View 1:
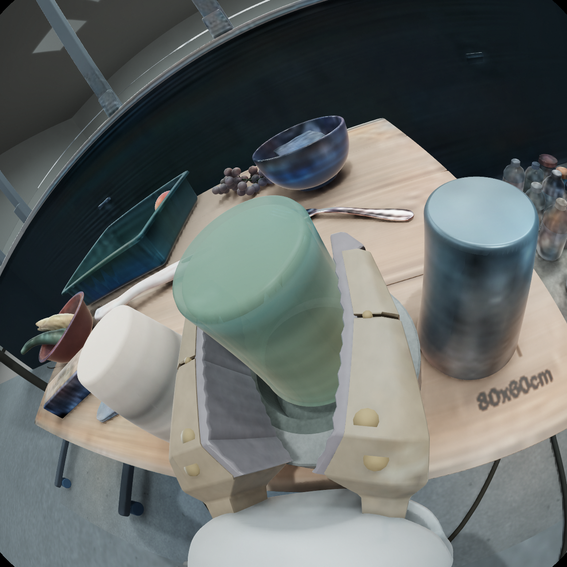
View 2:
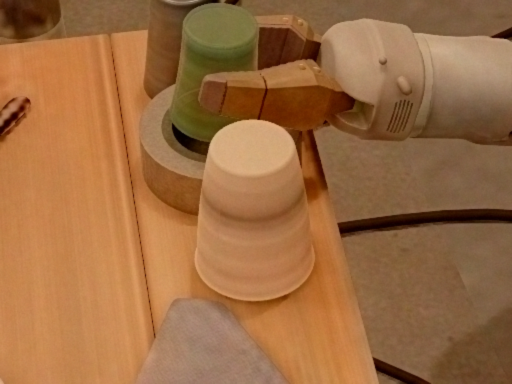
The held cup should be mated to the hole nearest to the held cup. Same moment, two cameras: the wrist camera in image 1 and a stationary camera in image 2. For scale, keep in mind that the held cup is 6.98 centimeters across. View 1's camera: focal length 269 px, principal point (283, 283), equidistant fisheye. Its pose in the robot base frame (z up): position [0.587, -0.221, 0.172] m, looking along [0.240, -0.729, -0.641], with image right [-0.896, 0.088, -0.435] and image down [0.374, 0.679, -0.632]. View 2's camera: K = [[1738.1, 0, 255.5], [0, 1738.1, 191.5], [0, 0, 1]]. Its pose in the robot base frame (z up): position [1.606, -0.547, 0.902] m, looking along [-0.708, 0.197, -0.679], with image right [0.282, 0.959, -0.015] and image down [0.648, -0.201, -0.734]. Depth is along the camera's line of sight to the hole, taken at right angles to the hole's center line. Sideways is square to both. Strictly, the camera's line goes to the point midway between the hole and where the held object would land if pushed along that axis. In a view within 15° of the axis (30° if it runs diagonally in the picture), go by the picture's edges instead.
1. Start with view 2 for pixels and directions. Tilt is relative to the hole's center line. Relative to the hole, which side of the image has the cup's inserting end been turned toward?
Left
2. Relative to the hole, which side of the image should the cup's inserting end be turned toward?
Right
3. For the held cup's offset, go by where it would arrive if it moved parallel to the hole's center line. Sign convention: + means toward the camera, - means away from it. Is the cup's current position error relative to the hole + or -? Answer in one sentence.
The error is -.
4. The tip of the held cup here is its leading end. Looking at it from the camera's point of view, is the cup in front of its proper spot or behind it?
behind
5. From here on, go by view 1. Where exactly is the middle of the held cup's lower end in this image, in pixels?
(316, 346)
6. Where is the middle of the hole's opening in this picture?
(311, 358)
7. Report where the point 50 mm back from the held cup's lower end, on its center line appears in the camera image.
(276, 300)
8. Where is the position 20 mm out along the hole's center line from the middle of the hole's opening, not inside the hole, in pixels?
(297, 342)
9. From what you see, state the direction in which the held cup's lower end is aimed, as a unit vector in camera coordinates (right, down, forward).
[0.43, 0.57, 0.70]
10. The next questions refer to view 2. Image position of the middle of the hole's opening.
(220, 124)
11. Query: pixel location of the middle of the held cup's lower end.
(214, 114)
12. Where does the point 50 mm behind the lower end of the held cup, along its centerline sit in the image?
(218, 61)
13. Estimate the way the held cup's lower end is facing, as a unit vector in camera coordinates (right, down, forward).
[-0.07, 0.75, 0.66]
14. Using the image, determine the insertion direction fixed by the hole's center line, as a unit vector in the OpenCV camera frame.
[0.01, 0.73, 0.68]
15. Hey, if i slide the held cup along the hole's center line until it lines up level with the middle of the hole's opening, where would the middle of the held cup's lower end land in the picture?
(215, 120)
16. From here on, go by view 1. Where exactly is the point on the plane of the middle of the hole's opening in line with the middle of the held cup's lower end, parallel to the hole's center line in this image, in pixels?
(319, 351)
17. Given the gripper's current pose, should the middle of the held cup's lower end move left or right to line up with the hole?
left
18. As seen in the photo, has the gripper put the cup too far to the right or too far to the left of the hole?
It has put it too far to the right.
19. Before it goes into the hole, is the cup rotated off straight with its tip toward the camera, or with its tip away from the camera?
It's rotated with its tip away from the camera.
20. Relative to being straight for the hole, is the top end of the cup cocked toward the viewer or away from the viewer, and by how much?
Toward the viewer, 5°
